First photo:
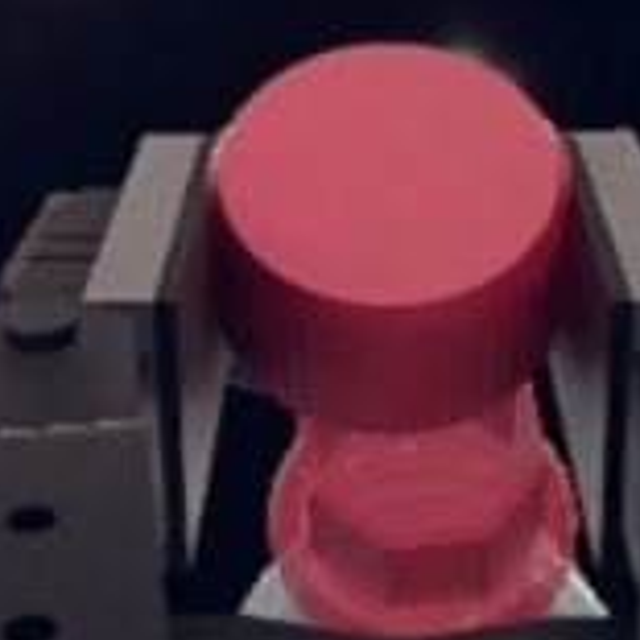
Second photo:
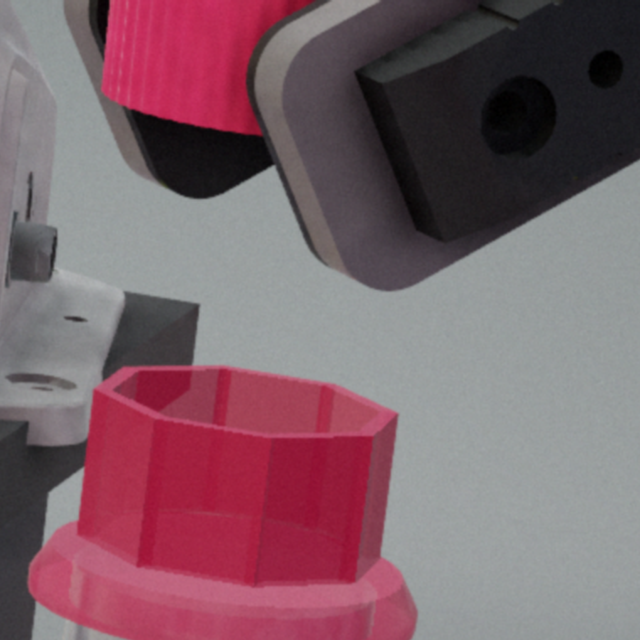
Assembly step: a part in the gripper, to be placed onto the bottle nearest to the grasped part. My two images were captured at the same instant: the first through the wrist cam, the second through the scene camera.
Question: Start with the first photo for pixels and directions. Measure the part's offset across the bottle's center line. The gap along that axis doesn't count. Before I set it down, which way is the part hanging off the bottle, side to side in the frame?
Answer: Left
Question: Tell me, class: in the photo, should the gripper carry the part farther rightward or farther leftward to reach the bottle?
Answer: It should carry it farther rightward.
